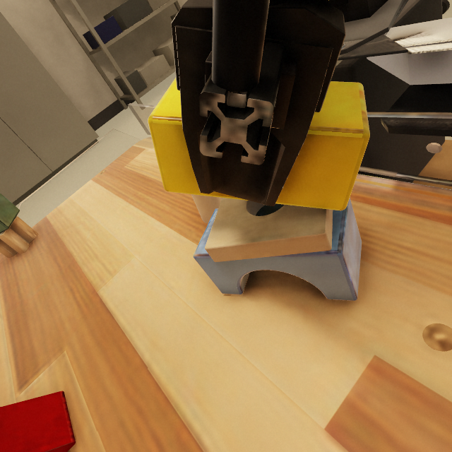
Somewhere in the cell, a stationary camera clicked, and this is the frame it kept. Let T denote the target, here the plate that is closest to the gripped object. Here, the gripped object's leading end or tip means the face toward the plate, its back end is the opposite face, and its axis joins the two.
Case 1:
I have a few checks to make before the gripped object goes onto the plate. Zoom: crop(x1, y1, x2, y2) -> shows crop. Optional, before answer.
crop(120, 50, 400, 330)
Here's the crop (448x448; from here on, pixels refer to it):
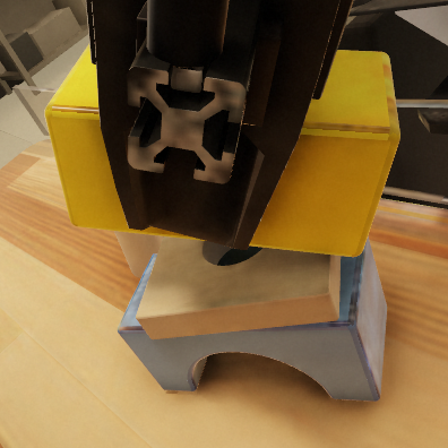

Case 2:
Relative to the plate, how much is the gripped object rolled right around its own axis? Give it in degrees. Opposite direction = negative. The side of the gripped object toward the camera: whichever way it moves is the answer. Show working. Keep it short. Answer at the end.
Across its leading end, its midline runs from [89, 188] to [359, 213]
Matched to the plate, that would run from [90, 186] to [359, 215]
So it's rolled about 1° right
So: 1

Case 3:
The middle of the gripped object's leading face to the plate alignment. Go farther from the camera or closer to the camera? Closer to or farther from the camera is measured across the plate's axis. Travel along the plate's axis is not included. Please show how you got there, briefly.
Leading end at [218, 200], plate at [237, 238]
Gap along the axis ≈ 12.5 mm
Pushed straight on, it lands at [237, 240]
Its miss has a component of 2.0 px closer to the camera
Scale that way ≈ 2.47 px/mm
Offset = 2.0 / 2.47 = 0.8 mm
So: Farther

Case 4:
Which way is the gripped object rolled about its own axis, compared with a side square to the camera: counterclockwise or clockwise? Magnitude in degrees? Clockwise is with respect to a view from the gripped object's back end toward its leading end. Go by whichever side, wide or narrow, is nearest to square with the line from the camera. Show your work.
Across its leading end, its midline runs from [89, 188] to [359, 213]
Square to the camera, that would run from [85, 198] to [357, 201]
So it's rolled about 7° clockwise
So: 7 degrees clockwise

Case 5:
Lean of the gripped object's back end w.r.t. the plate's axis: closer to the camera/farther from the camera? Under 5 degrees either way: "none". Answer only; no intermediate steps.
Closer

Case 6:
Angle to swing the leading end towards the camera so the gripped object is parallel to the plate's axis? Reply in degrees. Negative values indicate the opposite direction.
12

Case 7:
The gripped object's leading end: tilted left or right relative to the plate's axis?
Left

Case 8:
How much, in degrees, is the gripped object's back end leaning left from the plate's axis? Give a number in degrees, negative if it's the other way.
-21
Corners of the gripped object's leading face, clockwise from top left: [106, 152], [357, 173], [361, 261], [69, 228]
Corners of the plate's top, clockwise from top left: [173, 202], [335, 163], [332, 293], [132, 319]
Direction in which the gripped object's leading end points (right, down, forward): [0.05, 0.65, 0.76]
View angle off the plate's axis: 54 degrees
